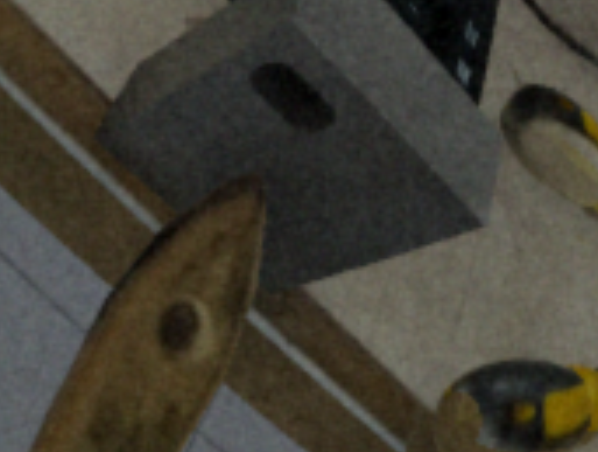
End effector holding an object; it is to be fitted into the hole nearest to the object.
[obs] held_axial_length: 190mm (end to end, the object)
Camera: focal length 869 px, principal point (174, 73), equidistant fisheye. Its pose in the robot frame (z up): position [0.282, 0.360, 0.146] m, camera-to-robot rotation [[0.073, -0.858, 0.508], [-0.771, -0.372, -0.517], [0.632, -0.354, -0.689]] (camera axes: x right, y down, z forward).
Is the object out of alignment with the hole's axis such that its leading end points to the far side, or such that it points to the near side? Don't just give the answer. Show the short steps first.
If it were straight, the object would be seen about 52° from end-on
It's seen about 55° from end-on
Its tail end leans 55 - 52 = 3° to the far side, so its leading end points to the near side
Answer: near side
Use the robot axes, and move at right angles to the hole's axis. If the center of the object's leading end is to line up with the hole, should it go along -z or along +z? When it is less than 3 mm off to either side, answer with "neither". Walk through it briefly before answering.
Move right ≈ 0.9 mm, along [-0.33, -0.78, 0.53]
Move to the far side ≈ -10.2 mm, along [-0.21, -0.49, -0.85]
z: 0.9 × 0.53 + -10.2 × -0.85 = 9.1 mm
Answer: +z
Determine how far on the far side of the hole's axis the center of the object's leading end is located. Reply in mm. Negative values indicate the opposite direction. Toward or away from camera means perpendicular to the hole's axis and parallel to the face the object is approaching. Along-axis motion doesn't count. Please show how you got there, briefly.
Leading end at (252, 178), hole at (292, 98)
Gap along the axis ≈ 11.7 mm
Pushed straight in, it lands at (272, 131)
Its miss has a component of 38.7 px to the far side
Scale that way ≈ 3.8 px/mm
Offset = 38.7 / 3.8 = 10.2 mm
Answer: 10.2
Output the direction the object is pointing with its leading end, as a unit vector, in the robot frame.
[0.91, -0.40, 0.07]
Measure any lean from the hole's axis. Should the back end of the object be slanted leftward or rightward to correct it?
It should be slanted rightward.
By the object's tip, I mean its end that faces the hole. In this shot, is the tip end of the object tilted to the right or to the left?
It's tilted to the right.
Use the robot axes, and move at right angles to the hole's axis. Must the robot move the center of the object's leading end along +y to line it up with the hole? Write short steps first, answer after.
Move right ≈ 0.9 mm, along [-0.33, -0.78, 0.53]
Move to the far side ≈ -10.2 mm, along [-0.21, -0.49, -0.85]
y: 0.9 × -0.78 + -10.2 × -0.49 = 4.3 mm
Answer: yes
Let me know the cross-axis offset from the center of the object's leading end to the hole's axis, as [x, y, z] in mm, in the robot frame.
[1.8, 4.3, 9.1]
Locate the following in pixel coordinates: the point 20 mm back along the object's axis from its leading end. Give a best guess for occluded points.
(206, 268)
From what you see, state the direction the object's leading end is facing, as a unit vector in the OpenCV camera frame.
[0.42, -0.66, 0.62]
